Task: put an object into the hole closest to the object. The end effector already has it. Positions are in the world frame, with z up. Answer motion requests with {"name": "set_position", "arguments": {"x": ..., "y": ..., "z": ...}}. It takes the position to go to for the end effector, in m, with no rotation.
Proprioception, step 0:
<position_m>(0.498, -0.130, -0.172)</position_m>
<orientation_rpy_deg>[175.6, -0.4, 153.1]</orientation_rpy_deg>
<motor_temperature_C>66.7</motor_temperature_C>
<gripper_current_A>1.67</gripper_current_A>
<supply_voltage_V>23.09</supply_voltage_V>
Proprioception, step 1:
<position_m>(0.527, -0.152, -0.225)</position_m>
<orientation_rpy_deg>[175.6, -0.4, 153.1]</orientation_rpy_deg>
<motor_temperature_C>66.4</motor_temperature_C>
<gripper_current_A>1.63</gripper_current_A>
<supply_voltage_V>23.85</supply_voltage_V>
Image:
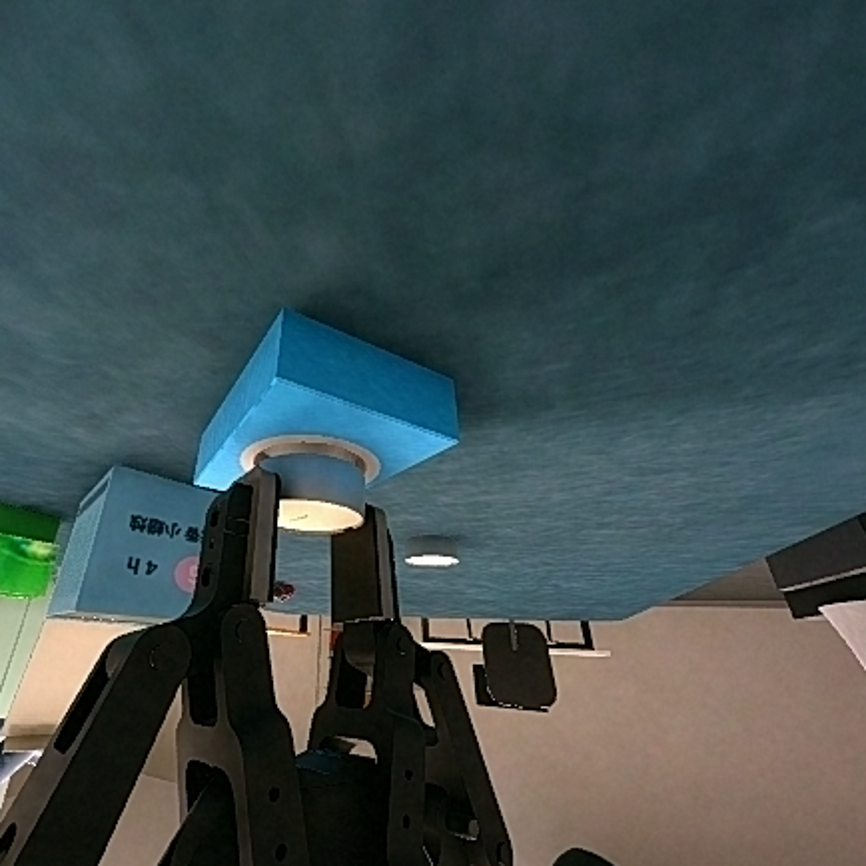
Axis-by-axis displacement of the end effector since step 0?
(0.029, -0.022, -0.053)
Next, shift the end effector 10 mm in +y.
{"name": "set_position", "arguments": {"x": 0.527, "y": -0.142, "z": -0.225}}
